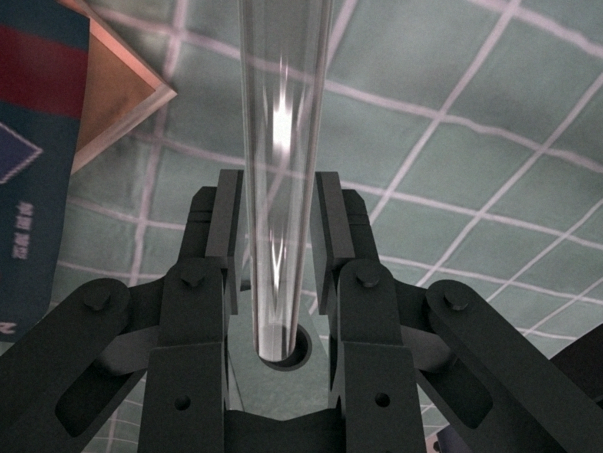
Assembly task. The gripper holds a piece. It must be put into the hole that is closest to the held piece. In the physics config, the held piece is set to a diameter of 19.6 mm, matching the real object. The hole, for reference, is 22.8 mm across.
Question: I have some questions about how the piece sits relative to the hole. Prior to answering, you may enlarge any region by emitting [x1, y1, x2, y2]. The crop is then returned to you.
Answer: [170, 210, 370, 410]
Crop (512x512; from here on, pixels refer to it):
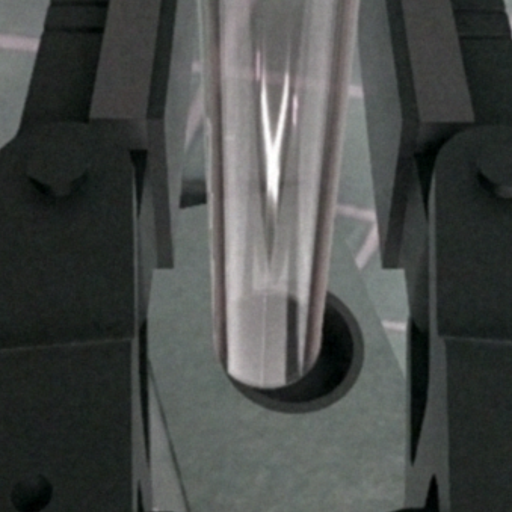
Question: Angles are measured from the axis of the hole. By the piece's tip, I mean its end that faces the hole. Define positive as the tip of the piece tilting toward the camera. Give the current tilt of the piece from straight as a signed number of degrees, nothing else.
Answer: -5
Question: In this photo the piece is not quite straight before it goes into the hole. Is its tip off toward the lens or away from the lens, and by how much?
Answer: Away from the lens, 5°
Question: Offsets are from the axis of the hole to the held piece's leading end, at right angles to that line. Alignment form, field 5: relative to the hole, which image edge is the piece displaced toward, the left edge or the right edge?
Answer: Left edge
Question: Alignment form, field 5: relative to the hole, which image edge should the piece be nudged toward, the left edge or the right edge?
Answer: Right edge
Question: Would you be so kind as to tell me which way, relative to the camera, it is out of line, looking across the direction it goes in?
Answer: Toward the camera
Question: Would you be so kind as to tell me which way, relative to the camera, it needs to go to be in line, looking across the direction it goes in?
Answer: Away from the camera
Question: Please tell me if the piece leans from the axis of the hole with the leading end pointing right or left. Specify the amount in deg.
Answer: 5° right
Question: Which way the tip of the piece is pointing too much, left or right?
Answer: It points too much to the right.
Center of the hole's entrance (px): (291, 343)
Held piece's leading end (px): (267, 338)
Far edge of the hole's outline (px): (303, 290)
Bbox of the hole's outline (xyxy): [228, 289, 353, 402]
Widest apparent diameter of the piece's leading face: 110 px
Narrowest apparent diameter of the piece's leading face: 102 px
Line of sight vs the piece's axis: 25°
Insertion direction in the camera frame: [-0.15, 0.69, 0.71]
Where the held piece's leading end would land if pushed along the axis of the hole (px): (265, 345)
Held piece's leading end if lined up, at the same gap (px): (293, 336)
